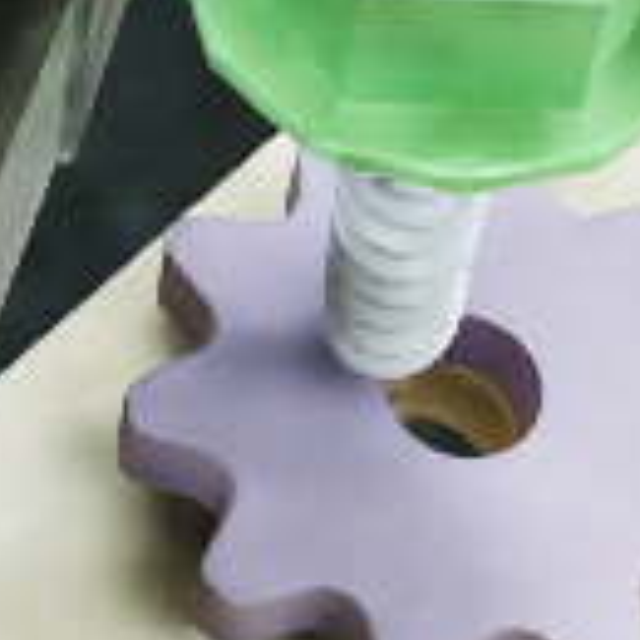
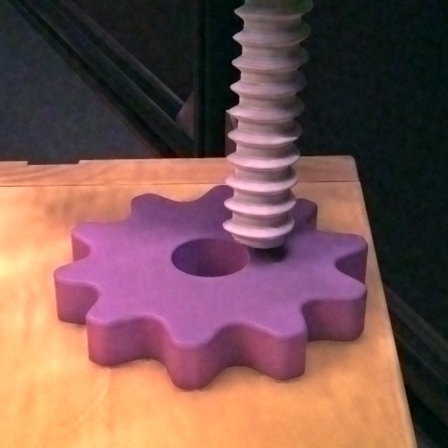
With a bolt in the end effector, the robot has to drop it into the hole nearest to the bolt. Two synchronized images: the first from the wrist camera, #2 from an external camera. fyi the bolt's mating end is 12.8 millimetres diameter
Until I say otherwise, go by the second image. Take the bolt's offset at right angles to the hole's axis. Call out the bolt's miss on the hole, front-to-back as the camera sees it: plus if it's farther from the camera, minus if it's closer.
+1.7 mm
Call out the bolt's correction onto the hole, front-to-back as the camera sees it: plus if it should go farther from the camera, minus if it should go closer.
-1.7 mm
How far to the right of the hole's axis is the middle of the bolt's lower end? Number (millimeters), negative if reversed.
7.5
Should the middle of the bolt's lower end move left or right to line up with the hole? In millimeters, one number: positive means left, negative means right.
7.5
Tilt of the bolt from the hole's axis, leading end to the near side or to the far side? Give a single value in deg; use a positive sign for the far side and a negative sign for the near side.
-6.2
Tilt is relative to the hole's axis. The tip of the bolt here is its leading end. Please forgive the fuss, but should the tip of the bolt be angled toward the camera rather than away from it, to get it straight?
No
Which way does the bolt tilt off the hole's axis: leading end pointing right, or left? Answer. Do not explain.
Left
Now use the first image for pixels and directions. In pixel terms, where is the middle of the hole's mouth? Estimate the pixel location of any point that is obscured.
(464, 383)
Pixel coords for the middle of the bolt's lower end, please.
(388, 320)
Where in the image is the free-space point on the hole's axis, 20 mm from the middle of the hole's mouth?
(521, 253)
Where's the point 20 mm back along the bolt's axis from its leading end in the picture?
(411, 193)
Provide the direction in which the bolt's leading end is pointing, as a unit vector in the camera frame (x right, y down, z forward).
[-0.13, 0.53, 0.84]
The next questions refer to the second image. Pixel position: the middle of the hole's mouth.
(210, 256)
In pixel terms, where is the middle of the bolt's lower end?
(254, 236)
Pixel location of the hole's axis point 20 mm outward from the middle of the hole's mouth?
(210, 150)
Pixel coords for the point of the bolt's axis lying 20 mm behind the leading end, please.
(262, 123)
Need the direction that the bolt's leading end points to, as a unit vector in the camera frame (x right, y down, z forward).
[0.02, 0.88, 0.48]
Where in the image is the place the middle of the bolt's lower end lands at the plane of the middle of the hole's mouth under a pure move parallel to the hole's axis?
(254, 251)
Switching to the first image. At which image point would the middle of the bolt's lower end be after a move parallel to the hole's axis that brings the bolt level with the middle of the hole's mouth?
(381, 339)
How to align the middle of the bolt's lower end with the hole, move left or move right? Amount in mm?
7.6 mm right
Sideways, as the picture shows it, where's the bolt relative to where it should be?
Too far left
